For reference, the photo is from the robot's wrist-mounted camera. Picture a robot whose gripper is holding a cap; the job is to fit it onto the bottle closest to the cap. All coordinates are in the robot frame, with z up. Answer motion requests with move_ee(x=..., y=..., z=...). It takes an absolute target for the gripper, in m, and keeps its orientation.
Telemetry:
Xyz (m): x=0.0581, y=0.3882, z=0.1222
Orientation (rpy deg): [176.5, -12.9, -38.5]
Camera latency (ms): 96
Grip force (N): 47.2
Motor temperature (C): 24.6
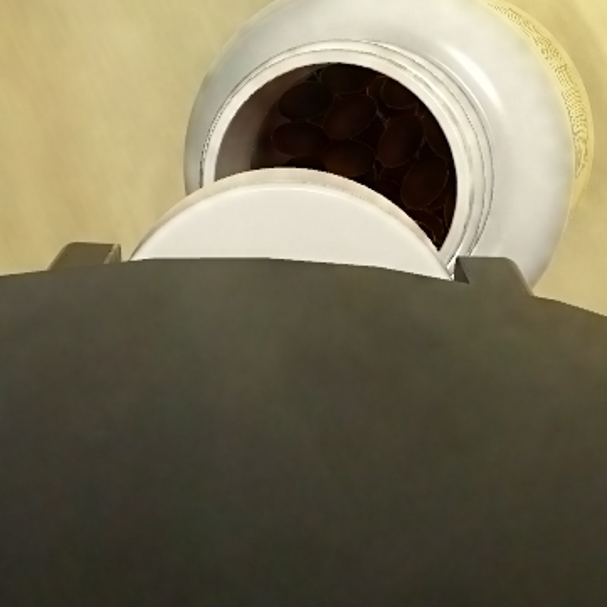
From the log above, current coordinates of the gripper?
x=0.0581, y=0.3882, z=0.1222
